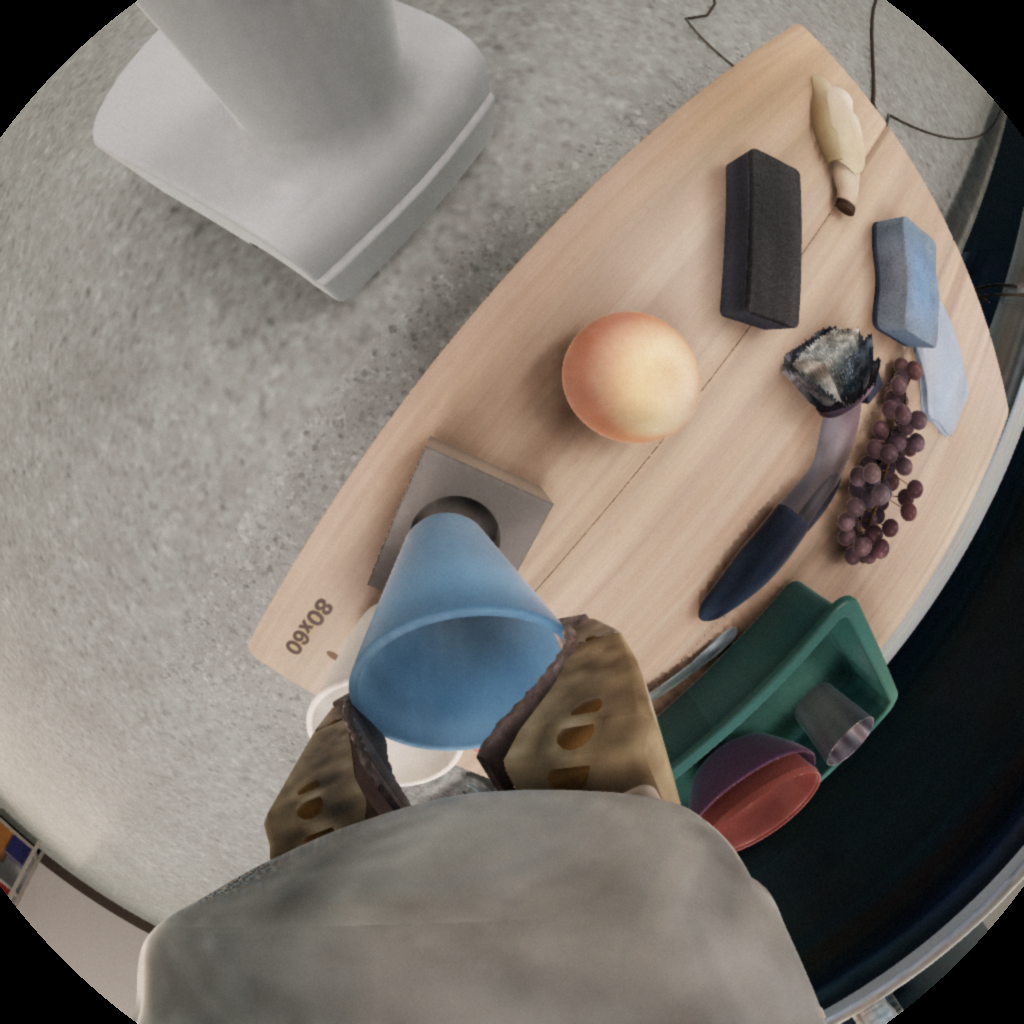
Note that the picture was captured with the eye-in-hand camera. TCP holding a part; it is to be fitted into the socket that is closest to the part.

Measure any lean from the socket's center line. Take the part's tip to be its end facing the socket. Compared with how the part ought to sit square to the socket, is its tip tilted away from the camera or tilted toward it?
Toward it
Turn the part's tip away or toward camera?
away
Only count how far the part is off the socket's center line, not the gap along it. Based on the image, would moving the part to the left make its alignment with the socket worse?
Yes
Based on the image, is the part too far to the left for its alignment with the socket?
Yes
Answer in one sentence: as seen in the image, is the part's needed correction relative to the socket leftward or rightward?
Its needed correction is rightward.
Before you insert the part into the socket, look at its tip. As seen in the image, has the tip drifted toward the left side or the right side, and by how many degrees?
The left side, 6 degrees
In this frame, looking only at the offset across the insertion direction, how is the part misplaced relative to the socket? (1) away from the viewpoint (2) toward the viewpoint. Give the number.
2
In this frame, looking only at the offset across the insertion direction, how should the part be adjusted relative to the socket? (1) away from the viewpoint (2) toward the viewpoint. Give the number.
1
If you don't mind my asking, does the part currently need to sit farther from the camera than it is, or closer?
farther
